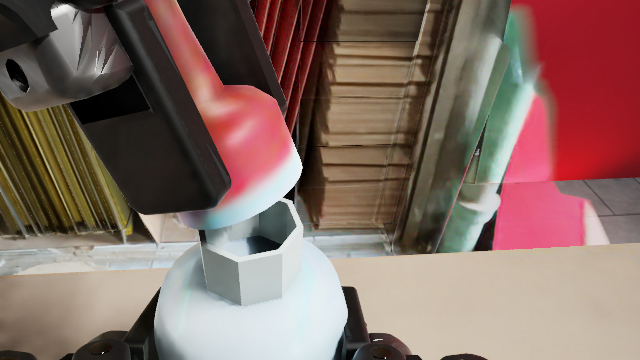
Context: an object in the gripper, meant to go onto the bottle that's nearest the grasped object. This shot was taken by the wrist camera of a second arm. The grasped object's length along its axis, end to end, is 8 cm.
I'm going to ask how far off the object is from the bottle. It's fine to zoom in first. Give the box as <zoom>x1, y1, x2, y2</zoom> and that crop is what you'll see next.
<zoom>50, 0, 410, 360</zoom>
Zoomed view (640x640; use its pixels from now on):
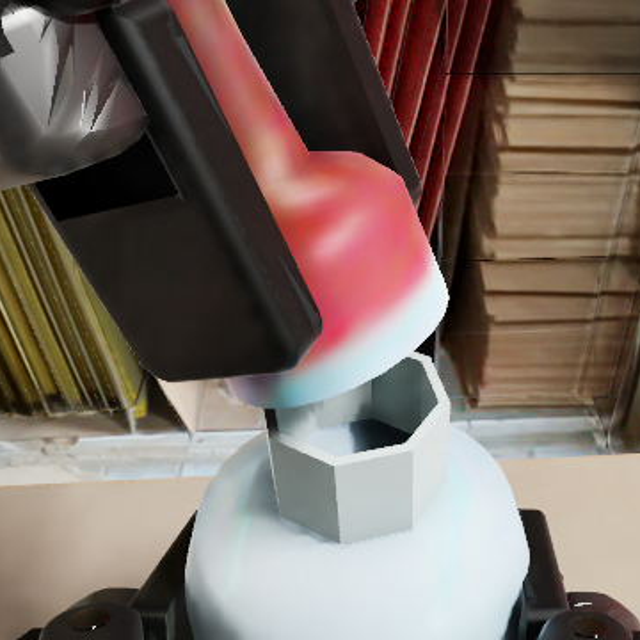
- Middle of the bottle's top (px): [353, 393]
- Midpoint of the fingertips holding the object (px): [303, 284]
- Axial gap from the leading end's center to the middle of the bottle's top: 8 mm
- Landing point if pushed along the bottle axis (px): [342, 377]

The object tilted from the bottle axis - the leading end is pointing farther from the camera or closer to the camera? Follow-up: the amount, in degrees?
12° closer

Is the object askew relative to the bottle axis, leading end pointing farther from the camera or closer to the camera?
Closer

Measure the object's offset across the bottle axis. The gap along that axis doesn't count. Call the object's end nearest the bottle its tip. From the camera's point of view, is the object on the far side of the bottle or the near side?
The far side

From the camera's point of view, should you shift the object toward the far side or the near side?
The near side
